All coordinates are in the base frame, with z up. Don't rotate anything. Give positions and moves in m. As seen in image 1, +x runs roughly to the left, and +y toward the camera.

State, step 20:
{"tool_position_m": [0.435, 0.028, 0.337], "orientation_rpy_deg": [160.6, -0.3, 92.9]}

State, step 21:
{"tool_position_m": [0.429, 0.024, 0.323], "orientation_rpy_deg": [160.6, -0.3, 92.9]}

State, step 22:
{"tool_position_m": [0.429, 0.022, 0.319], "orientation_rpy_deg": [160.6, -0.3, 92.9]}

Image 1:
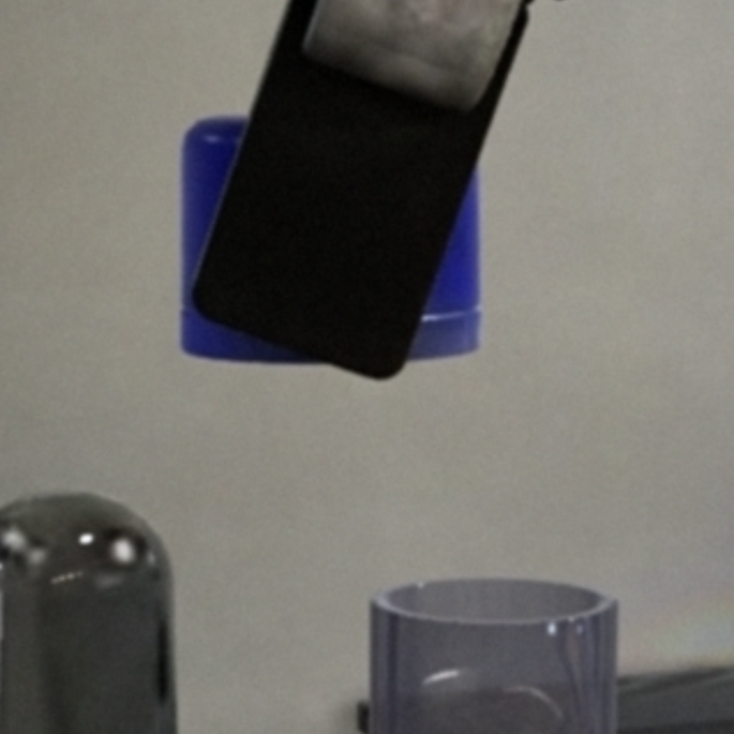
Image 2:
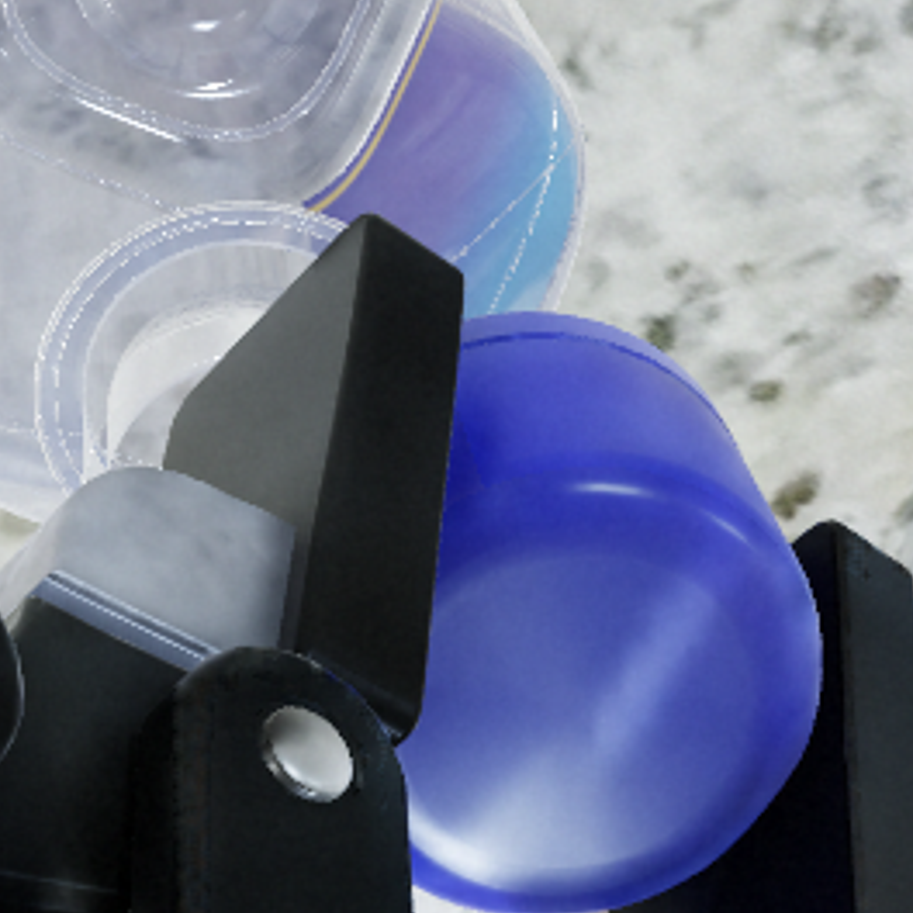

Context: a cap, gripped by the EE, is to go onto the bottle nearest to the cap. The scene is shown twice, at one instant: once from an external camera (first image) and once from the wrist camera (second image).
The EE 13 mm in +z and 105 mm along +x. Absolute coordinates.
[0.534, 0.022, 0.332]
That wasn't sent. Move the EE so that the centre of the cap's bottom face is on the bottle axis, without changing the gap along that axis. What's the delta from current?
[-0.017, 0.006, 0.000]
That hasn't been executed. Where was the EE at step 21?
[0.429, 0.024, 0.323]
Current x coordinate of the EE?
0.429 m
